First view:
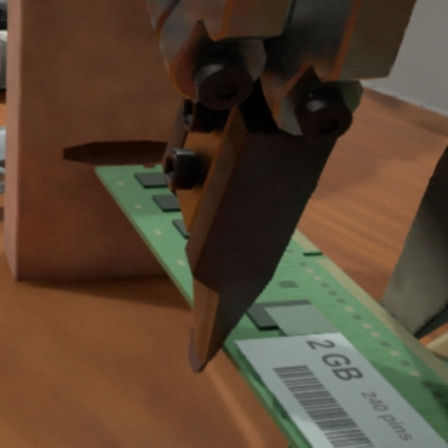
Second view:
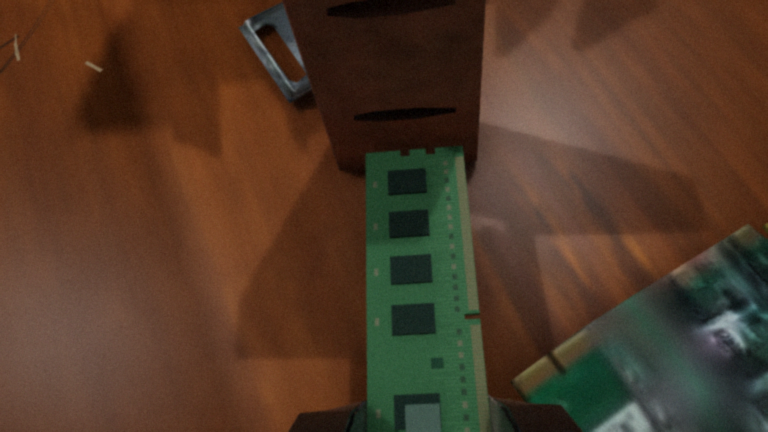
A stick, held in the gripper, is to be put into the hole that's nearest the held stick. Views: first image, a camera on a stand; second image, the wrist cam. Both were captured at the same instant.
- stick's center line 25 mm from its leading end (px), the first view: [192, 204]
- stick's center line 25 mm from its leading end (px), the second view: [416, 220]
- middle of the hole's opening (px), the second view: [404, 114]
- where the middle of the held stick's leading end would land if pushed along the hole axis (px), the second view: [412, 110]
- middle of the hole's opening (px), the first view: [132, 152]
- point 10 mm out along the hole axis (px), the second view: [405, 140]
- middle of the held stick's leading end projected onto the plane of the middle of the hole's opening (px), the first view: [143, 144]
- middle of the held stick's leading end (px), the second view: [414, 150]
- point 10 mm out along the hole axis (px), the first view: [142, 167]
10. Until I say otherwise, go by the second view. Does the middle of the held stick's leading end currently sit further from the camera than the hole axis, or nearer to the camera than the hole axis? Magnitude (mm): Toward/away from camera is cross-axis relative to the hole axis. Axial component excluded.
2.1 mm nearer
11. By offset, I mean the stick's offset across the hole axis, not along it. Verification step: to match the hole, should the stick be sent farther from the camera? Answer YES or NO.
YES
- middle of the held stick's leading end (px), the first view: [160, 167]
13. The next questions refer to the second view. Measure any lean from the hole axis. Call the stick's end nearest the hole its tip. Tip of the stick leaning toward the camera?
No
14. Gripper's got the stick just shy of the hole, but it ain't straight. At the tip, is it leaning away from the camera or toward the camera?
Away
